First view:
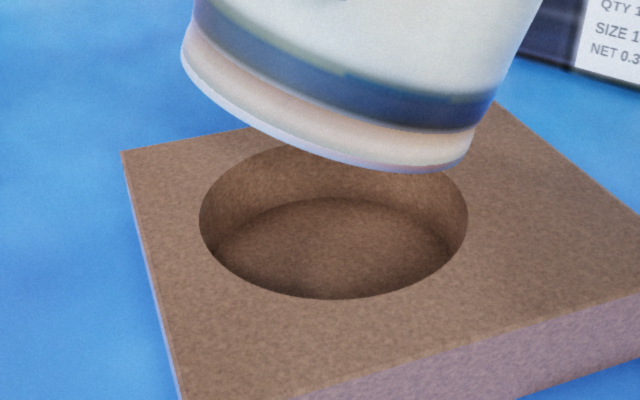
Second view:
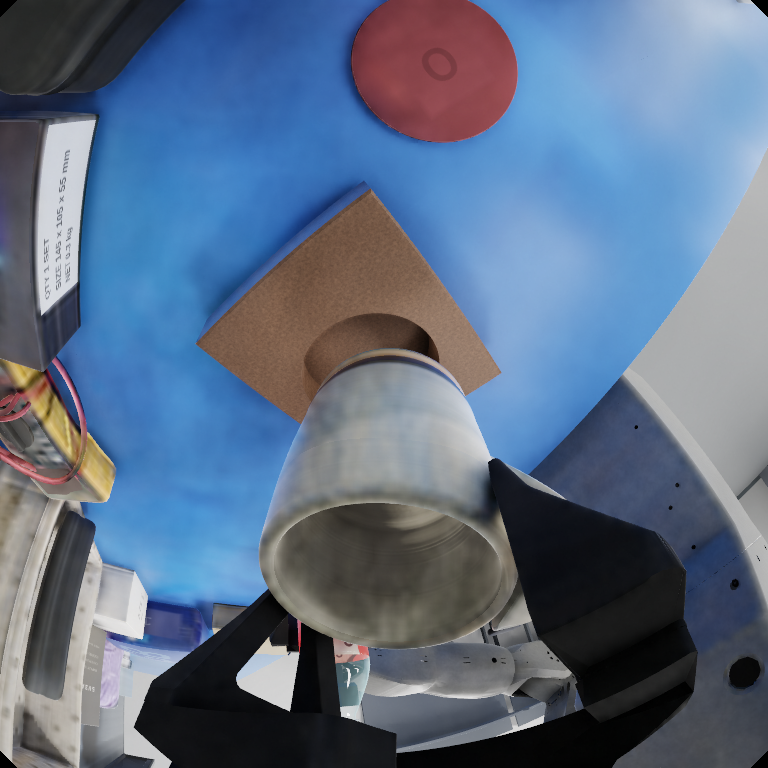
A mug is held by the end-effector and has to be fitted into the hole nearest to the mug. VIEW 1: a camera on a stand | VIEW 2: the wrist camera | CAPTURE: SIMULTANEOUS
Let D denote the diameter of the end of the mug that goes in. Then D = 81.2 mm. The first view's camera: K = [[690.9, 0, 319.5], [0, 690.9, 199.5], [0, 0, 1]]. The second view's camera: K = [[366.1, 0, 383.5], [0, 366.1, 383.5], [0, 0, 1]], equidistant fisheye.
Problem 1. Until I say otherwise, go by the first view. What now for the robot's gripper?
Swing the mug's tail end 19.5° left and 5.8° to the near side, pivoting on its leading end. Shift the mug 1.5 mm right and 3.9 mm to the far side. Then guide it straight in.

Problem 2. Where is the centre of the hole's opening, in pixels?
x=333, y=206

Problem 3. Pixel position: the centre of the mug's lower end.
x=327, y=92

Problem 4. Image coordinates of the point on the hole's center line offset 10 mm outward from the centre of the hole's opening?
x=333, y=180

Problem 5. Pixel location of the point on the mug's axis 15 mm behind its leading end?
x=346, y=41

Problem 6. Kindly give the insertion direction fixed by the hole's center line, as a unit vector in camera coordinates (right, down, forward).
[0.01, 0.82, 0.58]

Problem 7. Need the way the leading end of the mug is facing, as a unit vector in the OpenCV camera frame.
[-0.32, 0.82, 0.47]

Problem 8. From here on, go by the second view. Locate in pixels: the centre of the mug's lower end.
x=390, y=423

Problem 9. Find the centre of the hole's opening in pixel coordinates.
x=371, y=374

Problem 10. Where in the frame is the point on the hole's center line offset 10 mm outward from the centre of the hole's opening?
x=374, y=385

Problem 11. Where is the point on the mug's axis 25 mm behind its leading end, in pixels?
x=389, y=450

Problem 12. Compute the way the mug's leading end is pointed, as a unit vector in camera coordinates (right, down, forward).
[0.03, -0.38, 0.93]

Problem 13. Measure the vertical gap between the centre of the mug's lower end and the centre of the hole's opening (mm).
40.9

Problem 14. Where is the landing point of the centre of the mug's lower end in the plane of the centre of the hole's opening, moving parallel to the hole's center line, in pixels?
x=378, y=374

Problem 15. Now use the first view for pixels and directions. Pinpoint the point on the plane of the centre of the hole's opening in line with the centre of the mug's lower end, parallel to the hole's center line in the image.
x=328, y=214

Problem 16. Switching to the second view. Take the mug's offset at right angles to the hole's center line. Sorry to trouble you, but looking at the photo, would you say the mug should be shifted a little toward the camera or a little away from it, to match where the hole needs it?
toward

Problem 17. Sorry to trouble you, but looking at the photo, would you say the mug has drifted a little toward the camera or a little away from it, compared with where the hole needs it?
away
